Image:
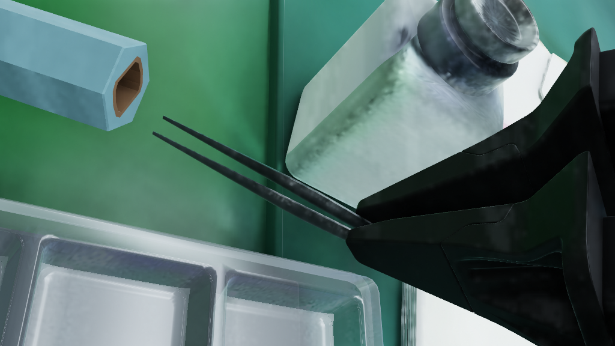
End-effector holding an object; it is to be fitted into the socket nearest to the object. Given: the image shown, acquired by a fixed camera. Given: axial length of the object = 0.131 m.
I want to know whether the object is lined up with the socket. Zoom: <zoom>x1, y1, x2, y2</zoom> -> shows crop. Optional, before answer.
<zoom>110, 20, 280, 190</zoom>
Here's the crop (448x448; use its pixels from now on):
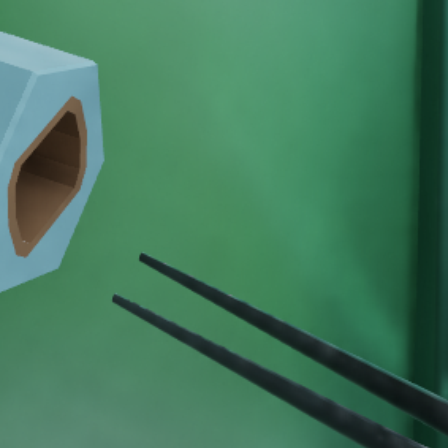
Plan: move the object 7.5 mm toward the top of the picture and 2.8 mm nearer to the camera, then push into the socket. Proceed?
Not yet. Tilt the object's back end 10 degrees toward the top of the picture and 11 degrees nearer to the camera, pivoting on its leading end. Then make that move, and slide it straight in.
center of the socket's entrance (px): [48, 177]
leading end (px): [127, 276]
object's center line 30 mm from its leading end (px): [372, 407]
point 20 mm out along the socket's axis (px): [220, 233]
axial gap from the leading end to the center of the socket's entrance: 10.7 mm
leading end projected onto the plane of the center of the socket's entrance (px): [37, 246]
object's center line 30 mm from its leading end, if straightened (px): [386, 362]
